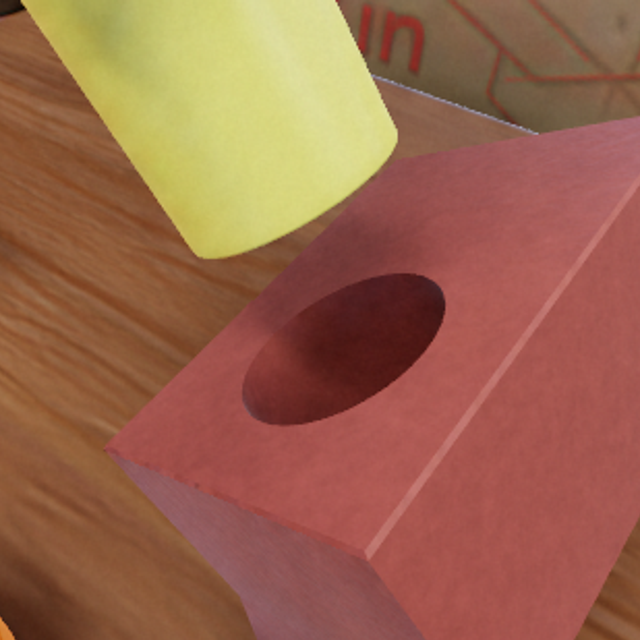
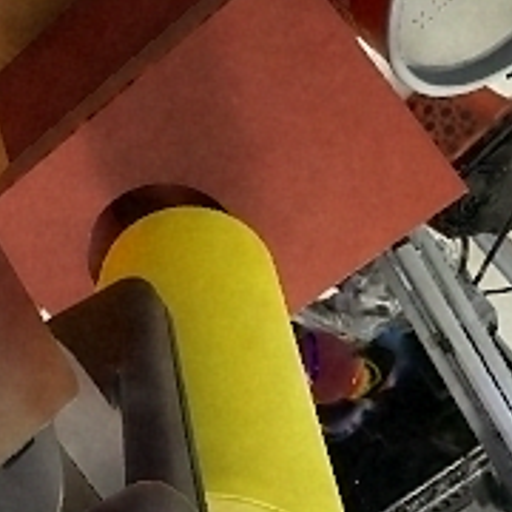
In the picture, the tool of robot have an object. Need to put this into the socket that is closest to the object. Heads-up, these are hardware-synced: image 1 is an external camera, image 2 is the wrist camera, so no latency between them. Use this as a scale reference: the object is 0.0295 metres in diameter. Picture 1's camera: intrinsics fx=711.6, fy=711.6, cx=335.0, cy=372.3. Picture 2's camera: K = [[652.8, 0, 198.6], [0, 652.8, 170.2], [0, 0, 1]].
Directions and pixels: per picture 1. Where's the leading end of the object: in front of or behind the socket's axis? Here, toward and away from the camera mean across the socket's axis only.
behind

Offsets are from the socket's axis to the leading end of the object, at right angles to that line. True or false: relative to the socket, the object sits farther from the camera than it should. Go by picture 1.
True
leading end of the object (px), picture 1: (292, 190)
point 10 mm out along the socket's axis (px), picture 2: (163, 281)

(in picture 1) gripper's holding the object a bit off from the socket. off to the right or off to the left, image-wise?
to the right

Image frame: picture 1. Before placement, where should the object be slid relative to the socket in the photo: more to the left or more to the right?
It should be slid more to the left.
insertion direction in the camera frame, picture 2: [-0.02, -0.33, 0.94]
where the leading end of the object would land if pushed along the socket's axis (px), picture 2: (188, 236)
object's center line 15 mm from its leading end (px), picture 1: (229, 79)
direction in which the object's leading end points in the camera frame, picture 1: [0.47, 0.74, 0.49]
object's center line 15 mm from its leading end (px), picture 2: (188, 337)
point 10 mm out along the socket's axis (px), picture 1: (303, 285)
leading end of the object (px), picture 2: (188, 288)
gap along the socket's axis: 20 mm
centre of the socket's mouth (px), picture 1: (339, 343)
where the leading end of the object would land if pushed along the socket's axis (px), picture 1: (363, 313)
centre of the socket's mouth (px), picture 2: (165, 256)

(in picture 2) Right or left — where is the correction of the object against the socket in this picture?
Left

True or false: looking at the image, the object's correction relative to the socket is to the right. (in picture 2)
False
